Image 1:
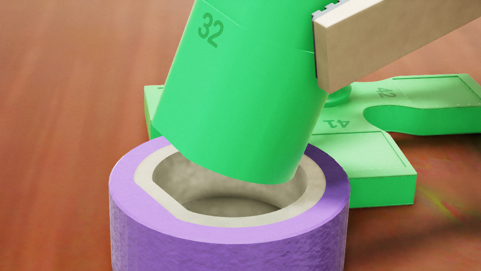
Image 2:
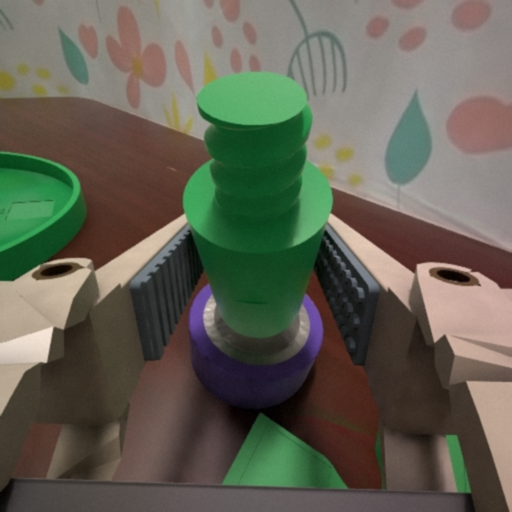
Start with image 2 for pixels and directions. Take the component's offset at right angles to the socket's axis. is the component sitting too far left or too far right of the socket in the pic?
too far left

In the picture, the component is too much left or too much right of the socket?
Too much left

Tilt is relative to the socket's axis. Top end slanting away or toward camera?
toward

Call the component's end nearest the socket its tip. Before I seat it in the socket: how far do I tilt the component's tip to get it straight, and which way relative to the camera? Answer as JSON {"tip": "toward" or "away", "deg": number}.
{"tip": "toward", "deg": 19}

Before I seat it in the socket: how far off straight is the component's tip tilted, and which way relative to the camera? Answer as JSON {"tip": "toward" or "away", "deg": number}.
{"tip": "away", "deg": 19}

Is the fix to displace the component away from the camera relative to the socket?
No

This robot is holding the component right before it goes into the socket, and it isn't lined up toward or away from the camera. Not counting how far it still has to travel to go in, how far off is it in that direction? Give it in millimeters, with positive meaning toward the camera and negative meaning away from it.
-3 mm

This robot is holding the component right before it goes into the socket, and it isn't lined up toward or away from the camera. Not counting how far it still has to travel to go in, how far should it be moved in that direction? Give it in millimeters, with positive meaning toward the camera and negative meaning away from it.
+3 mm

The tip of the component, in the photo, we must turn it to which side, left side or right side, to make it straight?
left
